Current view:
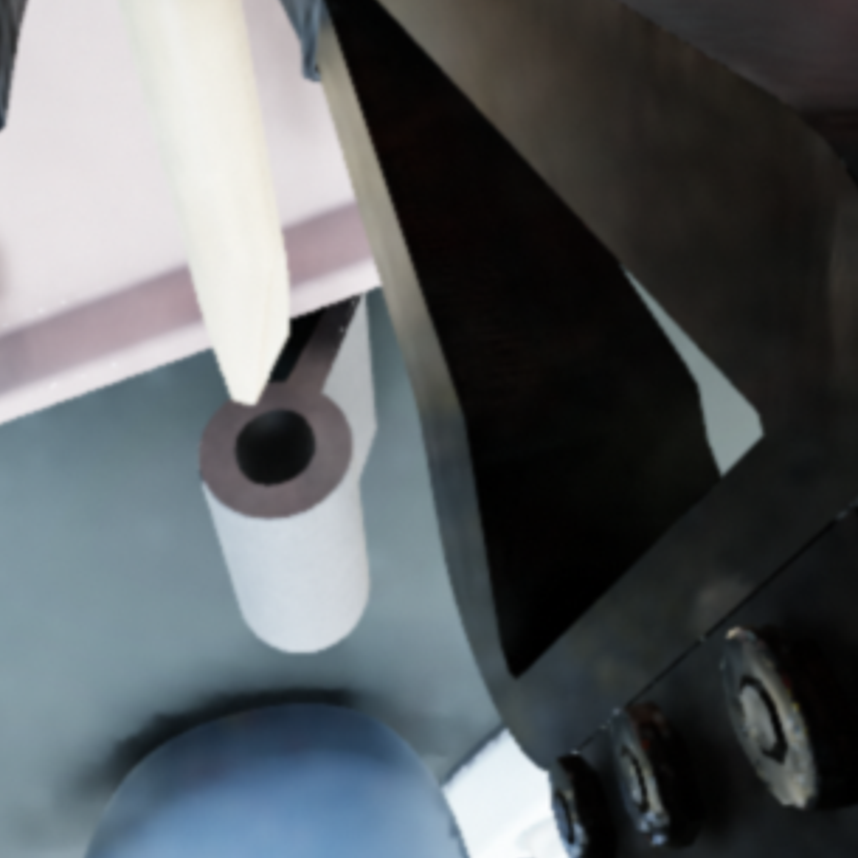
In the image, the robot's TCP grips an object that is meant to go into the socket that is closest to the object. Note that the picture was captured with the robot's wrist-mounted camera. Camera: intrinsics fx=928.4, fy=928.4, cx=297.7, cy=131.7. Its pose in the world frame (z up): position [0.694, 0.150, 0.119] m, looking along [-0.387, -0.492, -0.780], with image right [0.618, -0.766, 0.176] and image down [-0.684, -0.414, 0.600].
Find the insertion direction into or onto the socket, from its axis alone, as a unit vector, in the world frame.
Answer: [-0.71, -0.70, 0.00]
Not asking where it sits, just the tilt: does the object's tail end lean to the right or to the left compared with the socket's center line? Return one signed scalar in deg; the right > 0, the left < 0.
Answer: -1
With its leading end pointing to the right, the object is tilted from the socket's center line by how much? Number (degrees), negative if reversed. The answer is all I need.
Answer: 1
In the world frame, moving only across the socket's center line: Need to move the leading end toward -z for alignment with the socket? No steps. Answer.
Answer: Yes
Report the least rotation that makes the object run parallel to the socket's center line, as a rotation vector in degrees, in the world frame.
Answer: [-1, 1, -1]
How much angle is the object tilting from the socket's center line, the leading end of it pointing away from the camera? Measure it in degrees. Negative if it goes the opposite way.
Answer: 1
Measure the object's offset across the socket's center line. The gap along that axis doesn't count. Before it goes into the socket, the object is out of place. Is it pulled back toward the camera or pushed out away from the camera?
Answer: Pulled back
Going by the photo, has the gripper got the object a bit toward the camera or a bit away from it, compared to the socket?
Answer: A bit toward the camera, 2.7 mm.
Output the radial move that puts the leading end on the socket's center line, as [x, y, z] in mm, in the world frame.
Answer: [-0.3, 0.3, -2.7]
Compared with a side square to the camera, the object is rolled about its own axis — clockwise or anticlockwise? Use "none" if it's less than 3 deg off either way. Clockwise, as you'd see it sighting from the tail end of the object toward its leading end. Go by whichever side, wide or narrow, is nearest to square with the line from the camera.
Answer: Clockwise
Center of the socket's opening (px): (275, 446)
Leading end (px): (261, 367)
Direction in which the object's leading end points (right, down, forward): [0.11, 0.77, 0.63]
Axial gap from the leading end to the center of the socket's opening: 23.8 mm
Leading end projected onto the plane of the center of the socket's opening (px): (280, 460)
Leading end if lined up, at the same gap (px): (256, 353)
